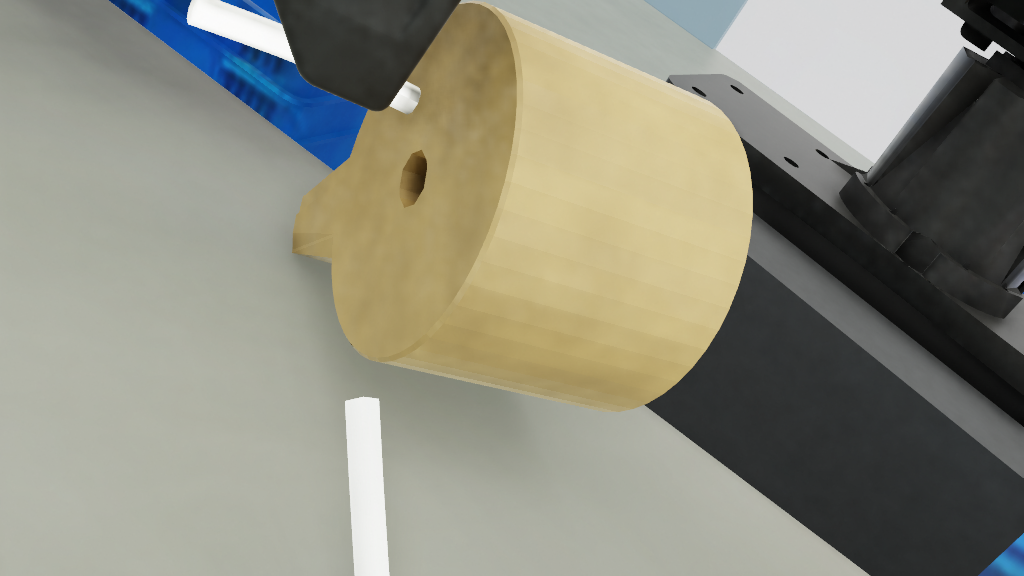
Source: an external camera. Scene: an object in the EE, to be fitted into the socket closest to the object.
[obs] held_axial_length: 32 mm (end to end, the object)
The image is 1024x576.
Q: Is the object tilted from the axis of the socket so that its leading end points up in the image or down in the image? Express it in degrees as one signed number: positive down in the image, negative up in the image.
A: 2

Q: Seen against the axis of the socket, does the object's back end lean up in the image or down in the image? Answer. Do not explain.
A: Up

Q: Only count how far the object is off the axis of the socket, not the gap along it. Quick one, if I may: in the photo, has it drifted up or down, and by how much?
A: Up, 10 mm

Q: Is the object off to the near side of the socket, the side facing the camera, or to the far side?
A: near

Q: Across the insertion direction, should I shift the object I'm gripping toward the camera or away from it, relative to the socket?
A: I should shift it away from the camera.

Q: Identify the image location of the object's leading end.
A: [414, 101]

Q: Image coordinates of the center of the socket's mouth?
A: [413, 178]

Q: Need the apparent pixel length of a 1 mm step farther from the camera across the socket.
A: 2.9

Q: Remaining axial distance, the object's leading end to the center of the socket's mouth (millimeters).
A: 5 mm

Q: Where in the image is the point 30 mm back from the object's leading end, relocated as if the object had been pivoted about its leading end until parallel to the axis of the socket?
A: [201, 23]

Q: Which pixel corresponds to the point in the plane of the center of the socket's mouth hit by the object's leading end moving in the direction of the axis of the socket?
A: [445, 112]

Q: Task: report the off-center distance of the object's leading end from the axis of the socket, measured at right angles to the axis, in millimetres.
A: 11 mm
